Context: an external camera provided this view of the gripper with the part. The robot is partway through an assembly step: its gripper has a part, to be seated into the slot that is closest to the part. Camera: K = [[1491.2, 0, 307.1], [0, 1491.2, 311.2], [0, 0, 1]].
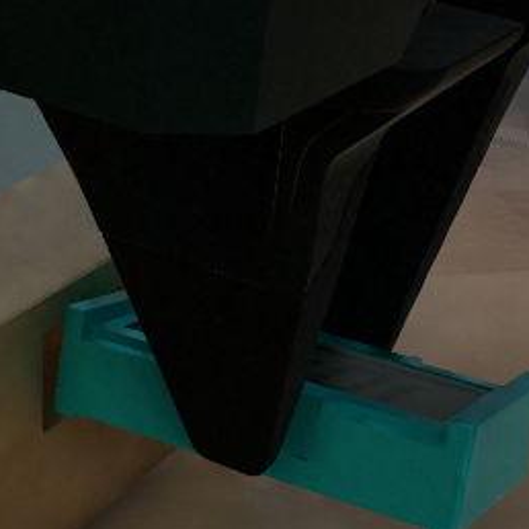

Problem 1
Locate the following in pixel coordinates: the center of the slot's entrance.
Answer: [109, 340]

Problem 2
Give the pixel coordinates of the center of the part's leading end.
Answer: [120, 339]

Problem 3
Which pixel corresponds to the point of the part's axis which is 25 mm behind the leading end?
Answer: [263, 382]

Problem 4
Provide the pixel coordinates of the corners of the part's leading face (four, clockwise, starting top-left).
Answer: [64, 304], [181, 274], [167, 368], [50, 411]

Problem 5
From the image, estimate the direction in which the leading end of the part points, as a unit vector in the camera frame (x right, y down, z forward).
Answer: [-0.89, -0.25, 0.38]

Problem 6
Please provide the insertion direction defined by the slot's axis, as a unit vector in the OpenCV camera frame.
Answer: [-0.88, -0.28, 0.38]

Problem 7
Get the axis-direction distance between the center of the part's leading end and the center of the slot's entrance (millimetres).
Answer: 1.9

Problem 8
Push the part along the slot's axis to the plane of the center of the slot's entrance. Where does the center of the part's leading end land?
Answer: [109, 335]

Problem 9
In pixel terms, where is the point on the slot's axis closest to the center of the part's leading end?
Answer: [120, 343]

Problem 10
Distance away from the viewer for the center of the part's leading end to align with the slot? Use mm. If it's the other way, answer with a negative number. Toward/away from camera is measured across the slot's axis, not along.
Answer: 0.5

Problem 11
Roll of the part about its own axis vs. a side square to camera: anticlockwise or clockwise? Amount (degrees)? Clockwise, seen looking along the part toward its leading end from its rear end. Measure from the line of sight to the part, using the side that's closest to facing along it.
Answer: 18.4 degrees anticlockwise

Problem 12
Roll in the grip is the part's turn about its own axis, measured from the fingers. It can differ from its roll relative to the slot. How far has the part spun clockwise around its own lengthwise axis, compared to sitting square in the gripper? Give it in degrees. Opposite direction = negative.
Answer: 11.4

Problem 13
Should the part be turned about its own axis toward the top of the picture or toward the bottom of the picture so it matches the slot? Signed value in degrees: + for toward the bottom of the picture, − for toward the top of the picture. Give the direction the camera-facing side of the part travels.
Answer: 13.4

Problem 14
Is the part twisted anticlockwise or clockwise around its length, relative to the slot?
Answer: Clockwise

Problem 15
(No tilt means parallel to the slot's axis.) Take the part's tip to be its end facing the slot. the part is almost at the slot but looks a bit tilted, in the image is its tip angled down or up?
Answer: its tip is angled down.

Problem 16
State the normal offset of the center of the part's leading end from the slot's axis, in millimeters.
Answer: 0.9
